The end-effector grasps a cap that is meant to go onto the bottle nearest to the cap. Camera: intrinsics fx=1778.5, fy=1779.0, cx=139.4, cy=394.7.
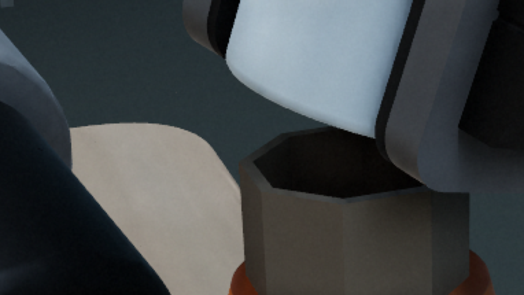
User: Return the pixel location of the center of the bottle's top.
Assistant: [352, 159]

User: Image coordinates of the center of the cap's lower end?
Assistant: [359, 100]

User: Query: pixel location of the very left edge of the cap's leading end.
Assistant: [222, 62]

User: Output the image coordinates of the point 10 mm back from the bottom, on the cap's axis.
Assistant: [389, 7]

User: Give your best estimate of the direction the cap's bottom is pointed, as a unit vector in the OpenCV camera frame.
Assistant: [-0.25, 0.88, 0.41]

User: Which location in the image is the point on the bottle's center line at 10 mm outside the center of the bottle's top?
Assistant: [350, 68]

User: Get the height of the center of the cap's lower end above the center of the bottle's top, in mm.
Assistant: 6.7 mm

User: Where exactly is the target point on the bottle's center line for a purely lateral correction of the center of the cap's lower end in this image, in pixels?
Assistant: [351, 99]

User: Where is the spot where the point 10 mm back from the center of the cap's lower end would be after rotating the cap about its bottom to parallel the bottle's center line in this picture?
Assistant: [357, 6]

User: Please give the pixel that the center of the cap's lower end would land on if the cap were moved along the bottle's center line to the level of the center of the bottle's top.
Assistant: [361, 161]

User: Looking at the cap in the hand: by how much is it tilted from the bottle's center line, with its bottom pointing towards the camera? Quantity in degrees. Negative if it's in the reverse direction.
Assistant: 5

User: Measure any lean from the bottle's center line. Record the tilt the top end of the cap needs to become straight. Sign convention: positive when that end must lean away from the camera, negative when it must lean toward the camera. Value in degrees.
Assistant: -5°

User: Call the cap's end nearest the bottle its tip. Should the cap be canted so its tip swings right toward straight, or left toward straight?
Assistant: Right

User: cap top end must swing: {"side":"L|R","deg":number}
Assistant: {"side":"L","deg":18}

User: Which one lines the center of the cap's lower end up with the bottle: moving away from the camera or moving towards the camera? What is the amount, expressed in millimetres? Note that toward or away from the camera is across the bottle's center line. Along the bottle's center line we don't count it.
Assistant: Away, 0.4 mm

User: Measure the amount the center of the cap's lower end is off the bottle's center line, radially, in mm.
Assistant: 1.0 mm
